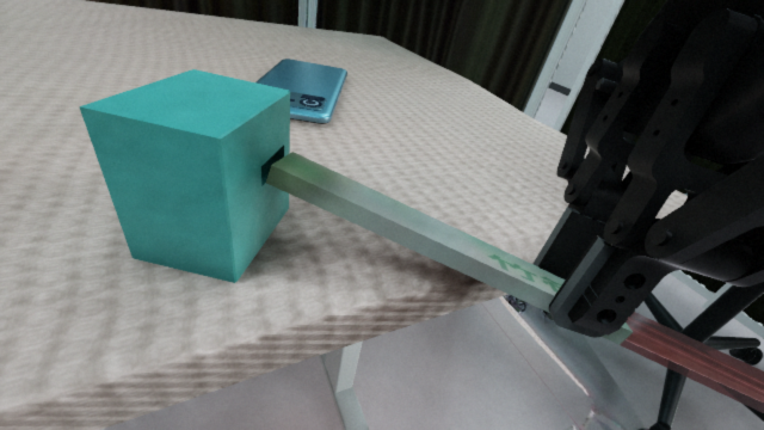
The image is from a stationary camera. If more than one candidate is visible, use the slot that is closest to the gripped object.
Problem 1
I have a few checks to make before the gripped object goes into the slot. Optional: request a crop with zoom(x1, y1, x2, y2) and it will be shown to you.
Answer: zoom(220, 100, 440, 320)
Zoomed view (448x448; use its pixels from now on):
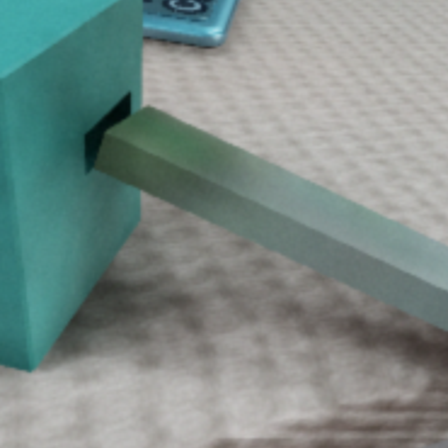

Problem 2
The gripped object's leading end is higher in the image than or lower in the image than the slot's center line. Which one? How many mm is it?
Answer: 0.2 mm lower

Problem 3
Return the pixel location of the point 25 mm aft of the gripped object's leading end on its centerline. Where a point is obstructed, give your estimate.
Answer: [237, 187]

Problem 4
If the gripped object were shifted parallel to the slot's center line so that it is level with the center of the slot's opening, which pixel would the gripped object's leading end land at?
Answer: [107, 130]

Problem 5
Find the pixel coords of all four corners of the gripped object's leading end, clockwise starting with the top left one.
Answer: [104, 131], [147, 103], [136, 136], [93, 168]

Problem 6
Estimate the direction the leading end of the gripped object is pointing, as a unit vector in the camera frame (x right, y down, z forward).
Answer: [-0.91, -0.42, -0.07]

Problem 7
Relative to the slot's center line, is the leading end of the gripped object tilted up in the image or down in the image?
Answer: up

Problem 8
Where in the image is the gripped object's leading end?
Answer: [121, 134]

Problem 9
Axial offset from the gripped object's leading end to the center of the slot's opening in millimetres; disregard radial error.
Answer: 3.0 mm

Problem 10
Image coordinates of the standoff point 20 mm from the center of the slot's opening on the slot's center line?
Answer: [206, 152]

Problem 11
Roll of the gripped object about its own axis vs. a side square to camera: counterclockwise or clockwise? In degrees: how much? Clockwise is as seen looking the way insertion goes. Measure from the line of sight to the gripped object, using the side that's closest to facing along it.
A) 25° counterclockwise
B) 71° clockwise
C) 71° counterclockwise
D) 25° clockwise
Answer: A

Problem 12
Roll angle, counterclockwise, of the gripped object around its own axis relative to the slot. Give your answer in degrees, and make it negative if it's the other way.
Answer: -10

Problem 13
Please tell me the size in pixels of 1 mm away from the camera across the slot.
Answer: 1.9

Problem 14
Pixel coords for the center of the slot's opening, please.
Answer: [109, 130]

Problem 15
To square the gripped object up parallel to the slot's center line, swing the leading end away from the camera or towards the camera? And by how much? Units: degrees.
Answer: 5° away

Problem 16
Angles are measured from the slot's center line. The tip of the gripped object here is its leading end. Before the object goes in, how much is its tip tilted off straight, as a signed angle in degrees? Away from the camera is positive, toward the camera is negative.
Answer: -5°

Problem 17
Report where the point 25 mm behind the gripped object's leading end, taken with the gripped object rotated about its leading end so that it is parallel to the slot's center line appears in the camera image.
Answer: [243, 162]
